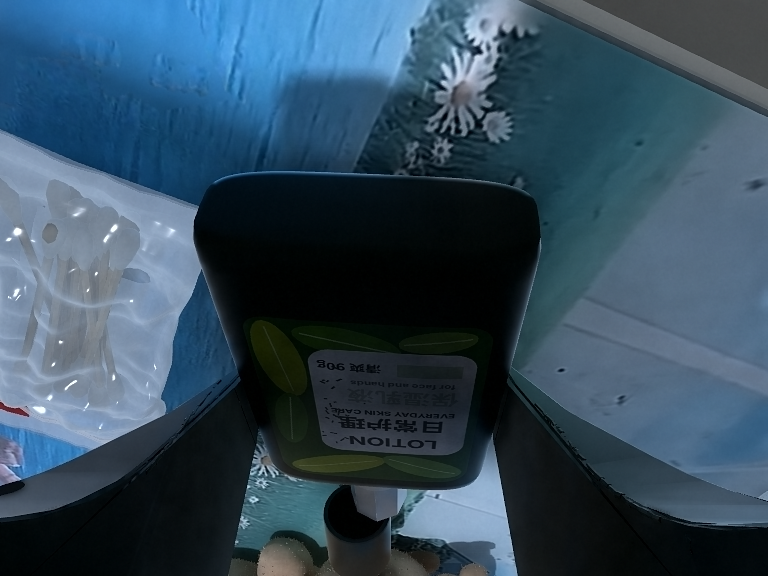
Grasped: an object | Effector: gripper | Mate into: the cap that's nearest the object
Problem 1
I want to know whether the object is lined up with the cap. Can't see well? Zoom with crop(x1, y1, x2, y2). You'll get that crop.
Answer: crop(270, 296, 550, 576)
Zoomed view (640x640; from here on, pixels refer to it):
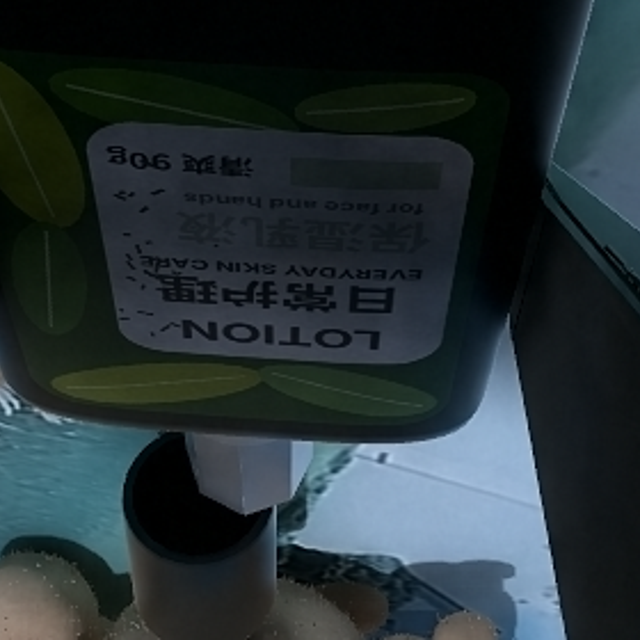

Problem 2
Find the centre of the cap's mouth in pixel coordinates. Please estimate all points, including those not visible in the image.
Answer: (198, 492)

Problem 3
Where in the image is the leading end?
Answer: (249, 452)

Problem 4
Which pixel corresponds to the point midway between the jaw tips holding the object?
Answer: (234, 141)

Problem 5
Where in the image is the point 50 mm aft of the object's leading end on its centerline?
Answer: (241, 260)

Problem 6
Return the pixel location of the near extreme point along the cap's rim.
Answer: (201, 555)

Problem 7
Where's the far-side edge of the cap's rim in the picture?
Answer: (196, 433)

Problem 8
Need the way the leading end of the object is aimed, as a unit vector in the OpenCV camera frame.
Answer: [0.01, 0.66, 0.75]

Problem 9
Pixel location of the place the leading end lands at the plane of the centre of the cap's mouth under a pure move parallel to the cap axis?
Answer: (250, 490)

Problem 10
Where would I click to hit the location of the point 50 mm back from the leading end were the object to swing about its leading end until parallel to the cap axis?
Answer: (242, 198)

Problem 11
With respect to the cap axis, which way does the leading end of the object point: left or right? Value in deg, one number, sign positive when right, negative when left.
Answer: 1

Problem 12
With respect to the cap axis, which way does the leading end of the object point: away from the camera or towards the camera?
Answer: away

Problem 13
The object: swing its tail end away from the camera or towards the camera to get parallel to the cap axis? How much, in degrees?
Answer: away, 9 degrees

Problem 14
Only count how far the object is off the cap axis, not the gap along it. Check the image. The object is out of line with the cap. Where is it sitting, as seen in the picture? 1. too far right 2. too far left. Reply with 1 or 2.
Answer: 1
